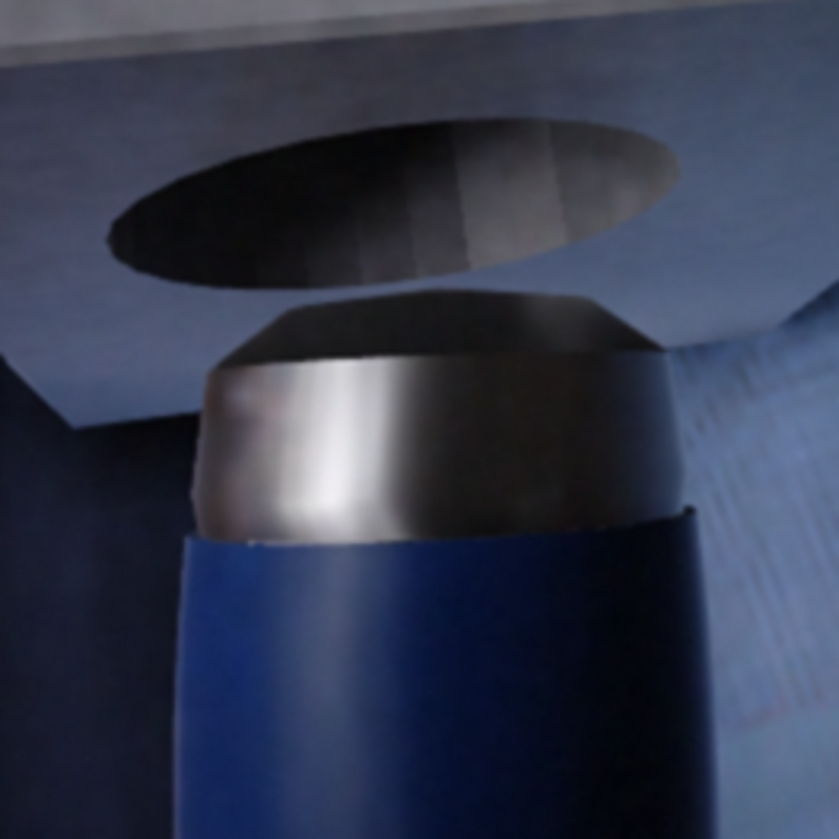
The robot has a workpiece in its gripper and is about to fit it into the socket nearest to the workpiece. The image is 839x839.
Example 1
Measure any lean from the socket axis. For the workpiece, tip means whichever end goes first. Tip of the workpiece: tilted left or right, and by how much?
Right by 6°
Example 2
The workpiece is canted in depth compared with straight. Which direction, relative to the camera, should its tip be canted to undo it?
Away from the camera
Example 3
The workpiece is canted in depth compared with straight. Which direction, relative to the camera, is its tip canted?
Toward the camera
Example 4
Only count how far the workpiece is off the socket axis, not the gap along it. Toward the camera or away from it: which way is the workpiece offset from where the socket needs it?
Toward
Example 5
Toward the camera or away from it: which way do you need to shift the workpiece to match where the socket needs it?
Away
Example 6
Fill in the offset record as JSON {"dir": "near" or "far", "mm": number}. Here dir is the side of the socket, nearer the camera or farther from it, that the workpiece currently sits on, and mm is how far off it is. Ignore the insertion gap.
{"dir": "near", "mm": 2}
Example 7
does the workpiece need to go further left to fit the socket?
yes
